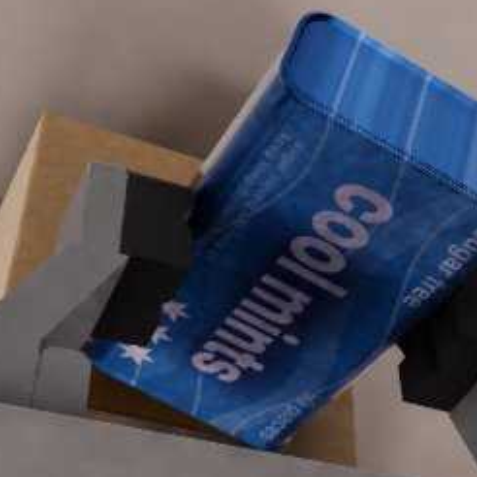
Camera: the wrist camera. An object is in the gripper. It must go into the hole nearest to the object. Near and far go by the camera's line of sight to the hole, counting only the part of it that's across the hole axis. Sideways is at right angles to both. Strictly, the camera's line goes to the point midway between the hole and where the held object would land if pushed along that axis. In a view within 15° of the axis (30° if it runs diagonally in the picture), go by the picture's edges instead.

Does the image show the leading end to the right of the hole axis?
yes
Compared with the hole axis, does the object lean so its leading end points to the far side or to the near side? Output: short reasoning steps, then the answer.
If it were straight, the object would be seen about 39° from end-on
It's seen about 34° from end-on
Its tail end leans 39 - 34 = 5° to the near side, so its leading end points to the far side
So: far side
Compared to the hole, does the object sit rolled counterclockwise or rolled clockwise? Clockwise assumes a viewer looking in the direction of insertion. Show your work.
Across its leading end, its midline runs from [94, 320] to [294, 420]
Matched to the hole, that would run from [86, 345] to [298, 395]
So it's rolled about 15° clockwise
So: clockwise
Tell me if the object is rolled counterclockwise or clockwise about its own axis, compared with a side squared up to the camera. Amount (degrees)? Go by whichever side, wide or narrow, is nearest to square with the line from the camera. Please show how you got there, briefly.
Across its leading end, its midline runs from [94, 320] to [294, 420]
Square to the camera, that would run from [112, 296] to [281, 446]
So it's rolled about 17° counterclockwise
So: counterclockwise, 17°
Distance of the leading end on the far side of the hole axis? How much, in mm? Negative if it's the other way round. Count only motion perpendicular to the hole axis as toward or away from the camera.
2.7
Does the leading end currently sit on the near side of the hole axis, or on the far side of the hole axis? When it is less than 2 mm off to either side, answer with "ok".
far side
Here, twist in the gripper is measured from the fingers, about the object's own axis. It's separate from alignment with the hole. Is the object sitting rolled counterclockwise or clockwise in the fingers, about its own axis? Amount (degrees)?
clockwise, 15°
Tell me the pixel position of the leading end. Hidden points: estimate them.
[196, 371]
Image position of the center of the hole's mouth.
[171, 379]
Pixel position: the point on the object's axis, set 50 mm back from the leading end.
[326, 225]
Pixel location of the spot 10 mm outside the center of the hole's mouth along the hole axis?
[193, 348]
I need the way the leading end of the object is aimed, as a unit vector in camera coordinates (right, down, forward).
[-0.50, 0.57, 0.65]
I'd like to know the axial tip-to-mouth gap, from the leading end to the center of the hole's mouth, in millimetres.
2.3 mm
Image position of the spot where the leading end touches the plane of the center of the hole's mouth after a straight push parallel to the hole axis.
[191, 378]
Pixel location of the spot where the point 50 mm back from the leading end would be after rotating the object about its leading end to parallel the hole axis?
[323, 194]
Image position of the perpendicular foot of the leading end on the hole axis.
[176, 372]
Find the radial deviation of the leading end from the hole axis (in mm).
3.9 mm
